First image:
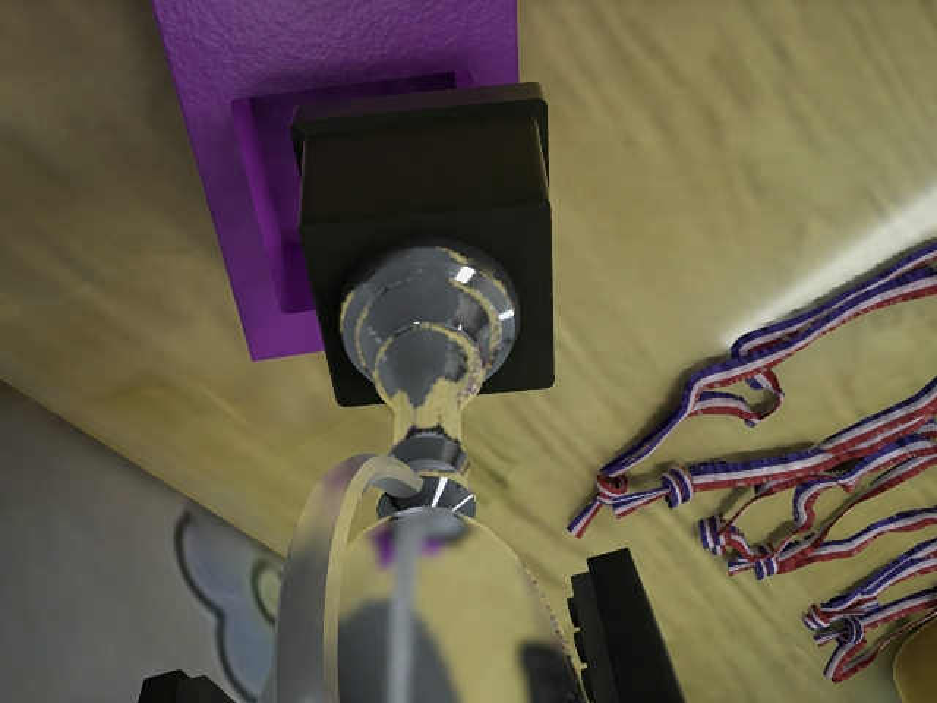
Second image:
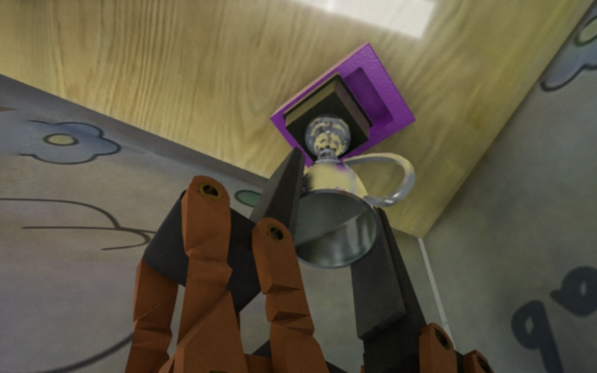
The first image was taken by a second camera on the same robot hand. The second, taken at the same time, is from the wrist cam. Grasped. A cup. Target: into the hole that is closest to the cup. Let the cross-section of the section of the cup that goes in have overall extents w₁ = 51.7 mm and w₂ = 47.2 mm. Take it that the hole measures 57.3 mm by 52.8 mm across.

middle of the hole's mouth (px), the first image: (369, 201)
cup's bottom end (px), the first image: (431, 212)
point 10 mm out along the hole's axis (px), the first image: (372, 222)
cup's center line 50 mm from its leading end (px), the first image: (438, 369)
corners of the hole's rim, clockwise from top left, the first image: (228, 99), (472, 68), (486, 285), (281, 315)
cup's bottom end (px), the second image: (327, 117)
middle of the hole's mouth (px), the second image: (348, 113)
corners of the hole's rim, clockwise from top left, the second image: (303, 107), (360, 65), (394, 119), (338, 155)
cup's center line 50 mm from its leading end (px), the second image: (326, 143)
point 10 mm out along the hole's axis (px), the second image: (348, 116)
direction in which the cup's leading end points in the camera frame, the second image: [0.10, -0.52, 0.85]
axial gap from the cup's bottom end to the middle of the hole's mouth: 27.5 mm
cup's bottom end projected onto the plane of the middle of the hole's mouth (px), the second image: (330, 109)
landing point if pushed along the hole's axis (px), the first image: (416, 153)
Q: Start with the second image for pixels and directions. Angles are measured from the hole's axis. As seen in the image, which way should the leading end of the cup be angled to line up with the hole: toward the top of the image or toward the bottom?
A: bottom
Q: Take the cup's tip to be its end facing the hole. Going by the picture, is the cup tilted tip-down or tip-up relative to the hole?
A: tip-up
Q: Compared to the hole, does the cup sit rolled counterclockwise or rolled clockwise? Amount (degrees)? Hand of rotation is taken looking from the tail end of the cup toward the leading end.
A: 0 degrees
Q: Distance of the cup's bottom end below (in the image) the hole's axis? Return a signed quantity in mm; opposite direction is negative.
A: -3.4
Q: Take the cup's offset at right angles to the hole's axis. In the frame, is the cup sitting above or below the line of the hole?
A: Above
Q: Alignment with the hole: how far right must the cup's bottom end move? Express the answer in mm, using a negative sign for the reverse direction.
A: 15.8
